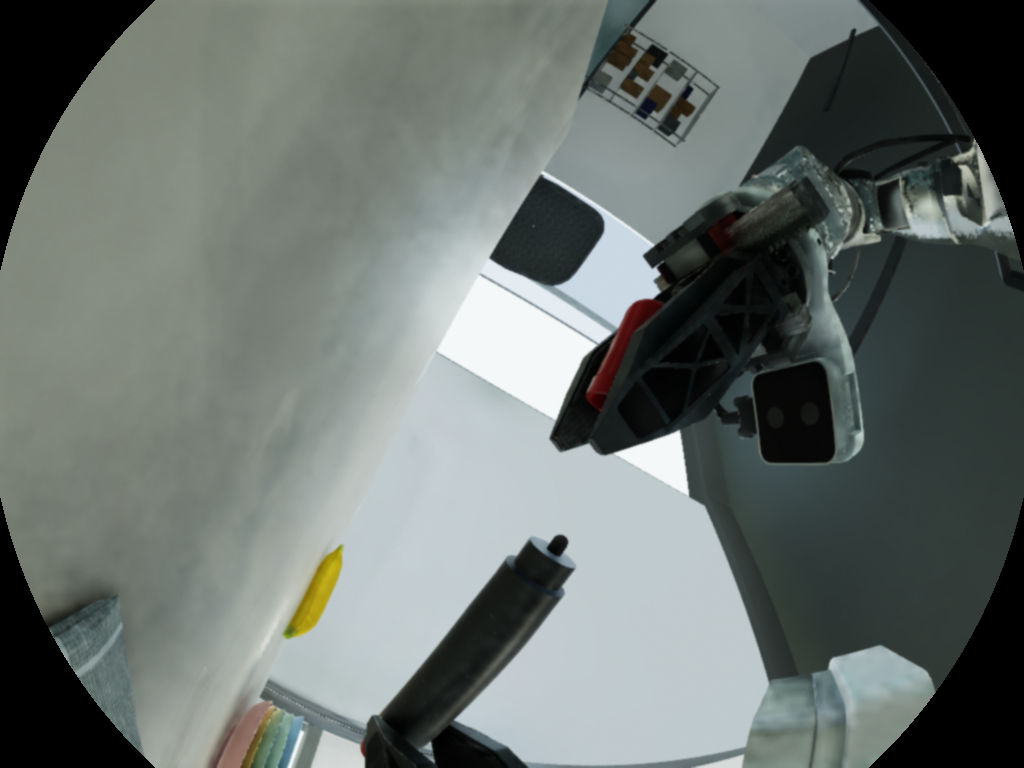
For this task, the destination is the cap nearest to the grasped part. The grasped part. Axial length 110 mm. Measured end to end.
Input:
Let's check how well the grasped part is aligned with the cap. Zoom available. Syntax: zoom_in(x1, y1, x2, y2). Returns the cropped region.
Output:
zoom_in(330, 368, 730, 768)
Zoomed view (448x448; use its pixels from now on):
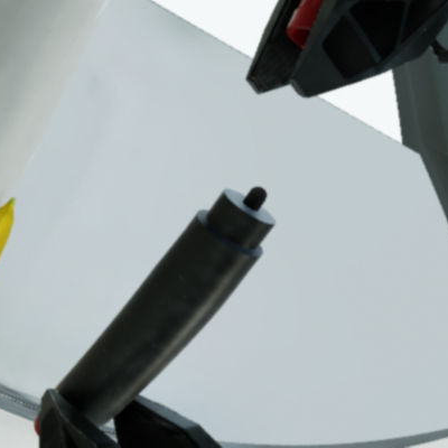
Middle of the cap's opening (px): (320, 45)
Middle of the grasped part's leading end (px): (262, 187)
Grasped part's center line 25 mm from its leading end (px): (201, 270)
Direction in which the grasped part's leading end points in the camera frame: [0.54, -0.83, 0.10]
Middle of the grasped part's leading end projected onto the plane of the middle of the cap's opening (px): (329, 48)

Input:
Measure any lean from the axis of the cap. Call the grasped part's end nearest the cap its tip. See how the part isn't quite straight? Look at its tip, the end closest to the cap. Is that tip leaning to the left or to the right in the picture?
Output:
Right

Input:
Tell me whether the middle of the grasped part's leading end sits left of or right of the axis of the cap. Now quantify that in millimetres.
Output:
Right, 2.1 mm

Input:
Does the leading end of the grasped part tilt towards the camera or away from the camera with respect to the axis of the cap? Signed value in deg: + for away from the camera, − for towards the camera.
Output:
-7
